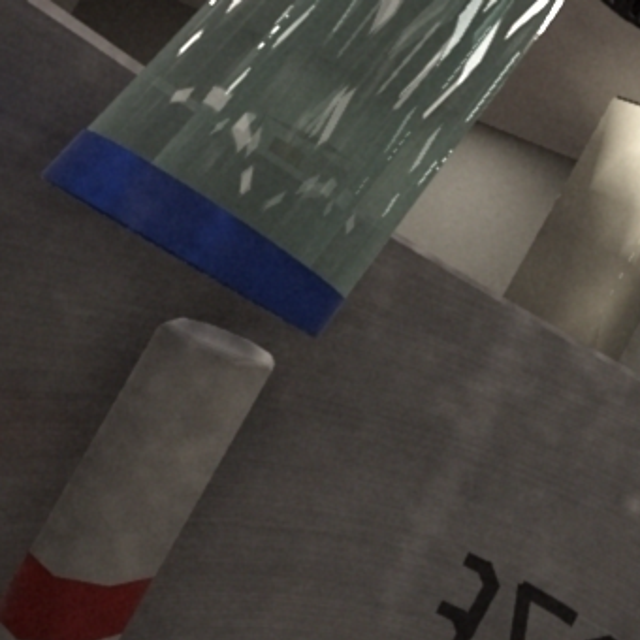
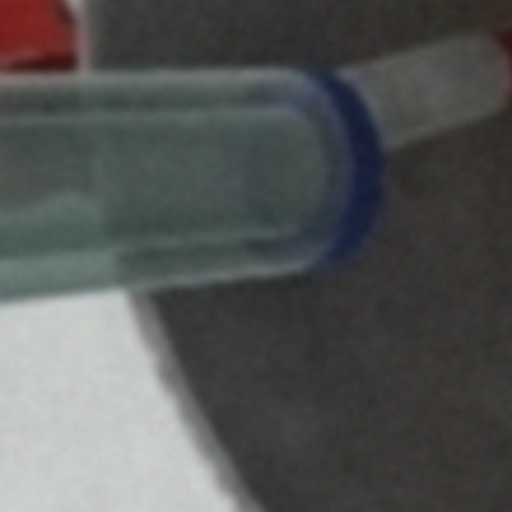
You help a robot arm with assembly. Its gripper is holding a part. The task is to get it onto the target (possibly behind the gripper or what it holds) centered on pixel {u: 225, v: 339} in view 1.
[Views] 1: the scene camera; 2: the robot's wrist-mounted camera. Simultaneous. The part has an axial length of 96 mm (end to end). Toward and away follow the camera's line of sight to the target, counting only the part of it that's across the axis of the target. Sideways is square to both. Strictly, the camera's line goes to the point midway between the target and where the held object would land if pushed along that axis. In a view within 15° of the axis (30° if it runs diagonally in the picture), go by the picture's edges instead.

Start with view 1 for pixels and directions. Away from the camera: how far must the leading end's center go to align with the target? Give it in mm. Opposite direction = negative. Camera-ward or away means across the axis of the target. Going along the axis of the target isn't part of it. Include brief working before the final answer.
View 1: leading end at [196, 269], target at [225, 339]
View 2: leading end at [316, 167], target at [349, 114]
Let g be the gap along the axis, d the offset away from view 1's camera, and s the offset to the right in view 1
s ≈ -5.7 mm
In view 1 it looks 6.0 mm out along the axis: 0.98 g + 0.21 d + 0.01 s = 6.0
In view 2 it looks 5.9 mm across the axis (down is positive): -0.77 d - 0.64 s = 5.9
Solving: g = 6.8 mm, d = -2.9 mm
So: 2.9
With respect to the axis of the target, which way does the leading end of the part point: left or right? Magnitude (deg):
Left, 7 deg
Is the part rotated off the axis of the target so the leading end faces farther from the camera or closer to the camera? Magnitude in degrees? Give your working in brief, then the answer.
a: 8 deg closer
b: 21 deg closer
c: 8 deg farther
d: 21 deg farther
If it were straight, the part would be seen about 82° from end-on
It's seen about 90° from end-on
Its tail end leans 90 - 82 = 8° farther from the camera, so its leading end points closer to the camera
So: a
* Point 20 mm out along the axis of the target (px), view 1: [305, 199]
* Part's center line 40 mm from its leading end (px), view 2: [81, 183]
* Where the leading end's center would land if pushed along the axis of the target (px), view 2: [349, 156]
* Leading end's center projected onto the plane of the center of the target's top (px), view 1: [166, 322]
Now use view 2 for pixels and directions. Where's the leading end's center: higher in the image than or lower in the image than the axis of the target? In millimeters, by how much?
Lower, 5.9 mm
